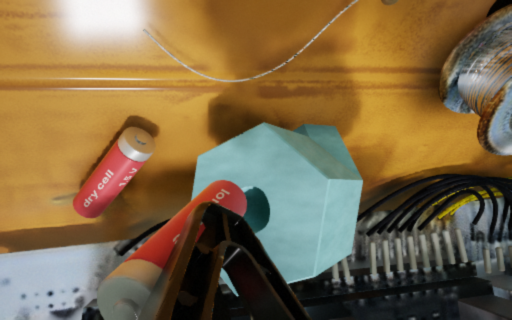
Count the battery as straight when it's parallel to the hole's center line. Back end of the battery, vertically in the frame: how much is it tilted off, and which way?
22°, down
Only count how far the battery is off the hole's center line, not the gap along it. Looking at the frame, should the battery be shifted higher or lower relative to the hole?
Lower
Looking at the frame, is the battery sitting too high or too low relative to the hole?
Too high
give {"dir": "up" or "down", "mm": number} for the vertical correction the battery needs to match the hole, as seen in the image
{"dir": "down", "mm": 3.8}
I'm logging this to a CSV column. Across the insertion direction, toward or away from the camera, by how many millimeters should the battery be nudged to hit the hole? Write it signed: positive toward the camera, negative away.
0.8
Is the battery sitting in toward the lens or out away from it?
out
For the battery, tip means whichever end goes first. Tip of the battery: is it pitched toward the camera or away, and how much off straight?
Away, 11°
